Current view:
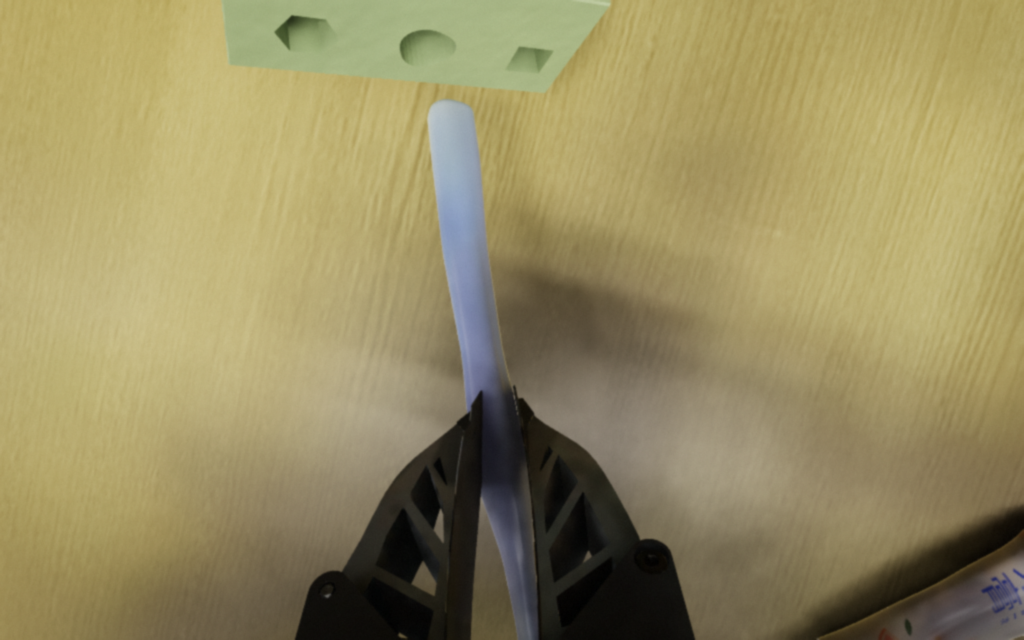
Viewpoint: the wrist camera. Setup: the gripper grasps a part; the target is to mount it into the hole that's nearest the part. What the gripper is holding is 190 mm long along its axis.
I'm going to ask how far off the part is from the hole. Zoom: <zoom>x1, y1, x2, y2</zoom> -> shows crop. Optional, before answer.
<zoom>220, 0, 540, 320</zoom>
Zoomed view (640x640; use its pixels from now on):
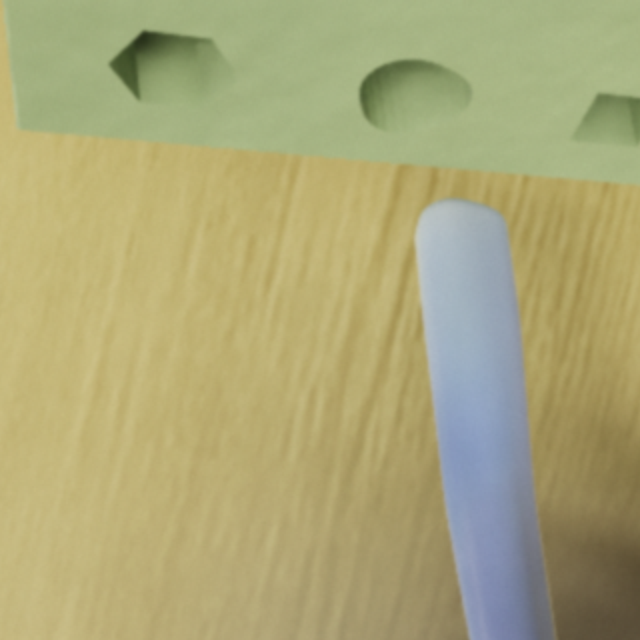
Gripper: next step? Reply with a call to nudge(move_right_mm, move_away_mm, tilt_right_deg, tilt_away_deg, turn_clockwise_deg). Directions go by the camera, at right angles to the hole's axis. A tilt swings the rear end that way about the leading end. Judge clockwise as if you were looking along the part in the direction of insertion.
nudge(-3.9, -5.7, 0, 1, 0)
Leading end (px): (455, 214)
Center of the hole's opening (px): (413, 98)
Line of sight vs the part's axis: 59°
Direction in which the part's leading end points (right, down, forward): [-0.14, -0.97, 0.18]
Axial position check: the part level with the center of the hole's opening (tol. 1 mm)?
No
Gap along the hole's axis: 16.4 mm
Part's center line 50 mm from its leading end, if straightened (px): (501, 526)
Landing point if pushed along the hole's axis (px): (441, 118)
